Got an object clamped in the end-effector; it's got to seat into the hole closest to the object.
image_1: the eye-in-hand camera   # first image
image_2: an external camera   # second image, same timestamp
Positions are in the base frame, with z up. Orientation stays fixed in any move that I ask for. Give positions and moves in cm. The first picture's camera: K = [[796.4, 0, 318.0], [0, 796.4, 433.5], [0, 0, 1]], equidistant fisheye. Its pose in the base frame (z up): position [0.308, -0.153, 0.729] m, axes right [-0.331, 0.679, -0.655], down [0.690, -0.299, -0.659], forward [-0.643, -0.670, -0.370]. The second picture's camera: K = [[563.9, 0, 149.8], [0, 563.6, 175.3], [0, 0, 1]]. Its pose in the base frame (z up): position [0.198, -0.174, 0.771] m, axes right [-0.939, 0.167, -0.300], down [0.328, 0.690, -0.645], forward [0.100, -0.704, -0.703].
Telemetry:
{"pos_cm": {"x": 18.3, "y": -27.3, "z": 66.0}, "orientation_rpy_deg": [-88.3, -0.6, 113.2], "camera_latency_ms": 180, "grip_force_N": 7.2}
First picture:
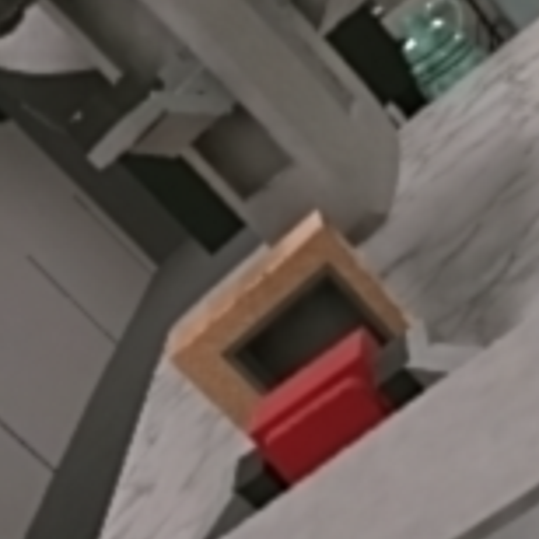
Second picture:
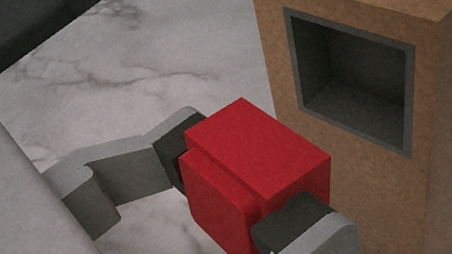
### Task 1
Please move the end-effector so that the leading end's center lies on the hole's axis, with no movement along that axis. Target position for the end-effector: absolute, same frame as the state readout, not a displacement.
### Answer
{"x": 18.4, "y": -27.5, "z": 66.6}
